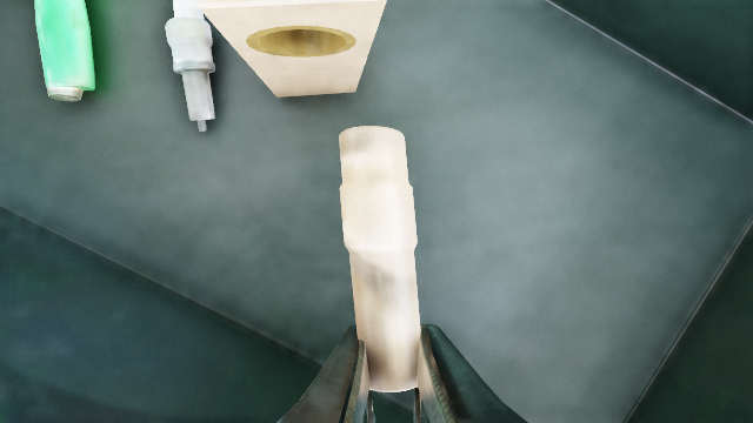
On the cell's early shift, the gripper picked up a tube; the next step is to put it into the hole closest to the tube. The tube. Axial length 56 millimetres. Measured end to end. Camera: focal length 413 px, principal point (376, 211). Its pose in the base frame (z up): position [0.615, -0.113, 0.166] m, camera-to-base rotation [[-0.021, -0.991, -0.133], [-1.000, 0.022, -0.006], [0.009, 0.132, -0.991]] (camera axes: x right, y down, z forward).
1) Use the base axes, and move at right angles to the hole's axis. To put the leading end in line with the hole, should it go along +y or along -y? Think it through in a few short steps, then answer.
Move right ≈ -13.1 mm, along [0.06, -1.00, -0.07]
Move to the far side ≈ 1.2 mm, along [0.00, 0.07, -1.00]
y: -13.1 × -1.0 + 1.2 × 0.07 = 13.2 mm
So: +y
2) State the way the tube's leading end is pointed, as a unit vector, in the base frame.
[0.98, 0.06, -0.16]
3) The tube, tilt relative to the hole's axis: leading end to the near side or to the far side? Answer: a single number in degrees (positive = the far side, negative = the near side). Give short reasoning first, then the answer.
If it were straight, the tube would be seen about 87° from end-on
It's seen about 77° from end-on
Its rear end leans 87 - 77 = 10° to the near side, so its leading end points to the far side
So: 10
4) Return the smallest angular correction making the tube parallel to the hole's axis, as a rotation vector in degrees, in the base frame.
[1, -9, 0]
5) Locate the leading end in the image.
(371, 132)
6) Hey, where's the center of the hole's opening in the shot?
(303, 43)
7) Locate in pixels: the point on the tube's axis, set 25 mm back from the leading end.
(380, 243)
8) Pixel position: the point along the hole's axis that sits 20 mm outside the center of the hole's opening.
(312, 135)
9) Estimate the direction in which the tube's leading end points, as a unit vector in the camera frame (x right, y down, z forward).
[-0.08, -1.00, 0.03]
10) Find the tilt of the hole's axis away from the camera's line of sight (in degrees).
75°
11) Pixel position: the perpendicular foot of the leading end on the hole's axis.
(312, 137)
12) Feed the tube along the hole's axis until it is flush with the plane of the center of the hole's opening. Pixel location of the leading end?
(363, 38)
